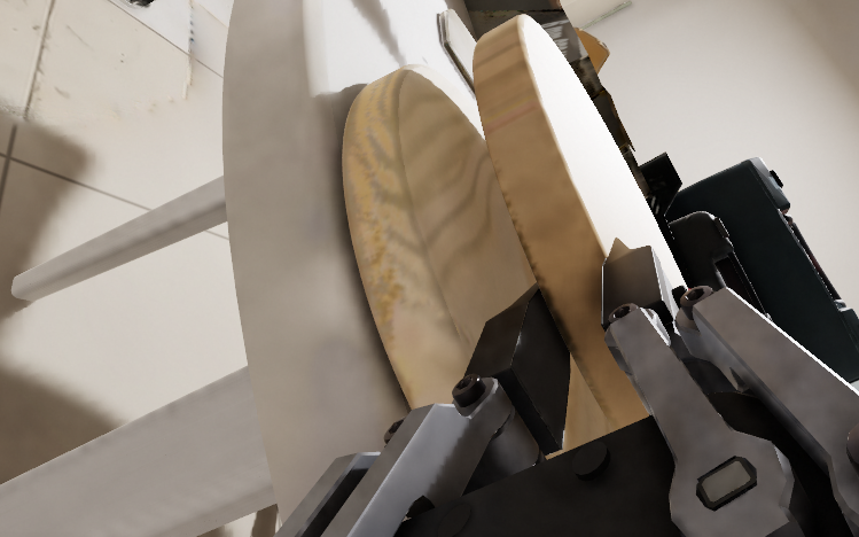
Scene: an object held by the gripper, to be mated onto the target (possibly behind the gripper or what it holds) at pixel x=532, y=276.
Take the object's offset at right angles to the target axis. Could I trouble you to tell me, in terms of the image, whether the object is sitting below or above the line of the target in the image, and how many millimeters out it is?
Below, 3.3 mm

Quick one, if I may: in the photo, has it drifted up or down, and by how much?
Down, 3.3 mm

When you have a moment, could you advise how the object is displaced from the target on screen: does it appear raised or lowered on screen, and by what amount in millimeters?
Lowered, 3.3 mm

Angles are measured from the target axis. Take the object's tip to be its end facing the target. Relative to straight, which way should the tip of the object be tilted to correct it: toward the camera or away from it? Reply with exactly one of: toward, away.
toward
